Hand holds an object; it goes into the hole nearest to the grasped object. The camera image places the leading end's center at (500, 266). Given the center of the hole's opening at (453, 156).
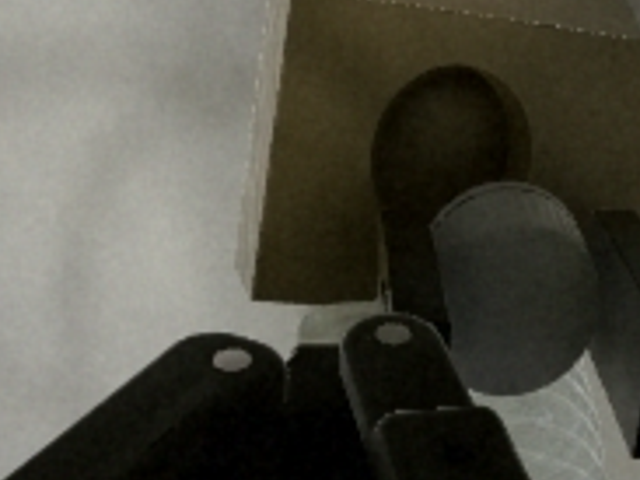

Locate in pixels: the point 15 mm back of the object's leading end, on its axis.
(514, 309)
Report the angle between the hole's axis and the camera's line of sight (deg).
21°
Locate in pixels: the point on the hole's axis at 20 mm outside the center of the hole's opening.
(496, 181)
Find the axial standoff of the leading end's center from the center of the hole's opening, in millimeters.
9 mm
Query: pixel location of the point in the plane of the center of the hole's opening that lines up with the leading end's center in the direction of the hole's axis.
(482, 253)
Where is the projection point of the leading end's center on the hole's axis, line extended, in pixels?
(470, 166)
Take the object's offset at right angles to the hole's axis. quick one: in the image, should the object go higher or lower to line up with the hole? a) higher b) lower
a
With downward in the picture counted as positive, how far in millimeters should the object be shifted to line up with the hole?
-17 mm
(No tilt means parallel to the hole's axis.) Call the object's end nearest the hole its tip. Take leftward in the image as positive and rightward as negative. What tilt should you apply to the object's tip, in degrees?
13°
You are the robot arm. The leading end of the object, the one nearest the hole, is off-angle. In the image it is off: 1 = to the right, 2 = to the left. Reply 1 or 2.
1
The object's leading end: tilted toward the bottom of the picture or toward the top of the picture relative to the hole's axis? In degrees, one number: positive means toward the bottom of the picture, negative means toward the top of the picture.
-9
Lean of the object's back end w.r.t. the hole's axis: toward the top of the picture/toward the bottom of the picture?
Down
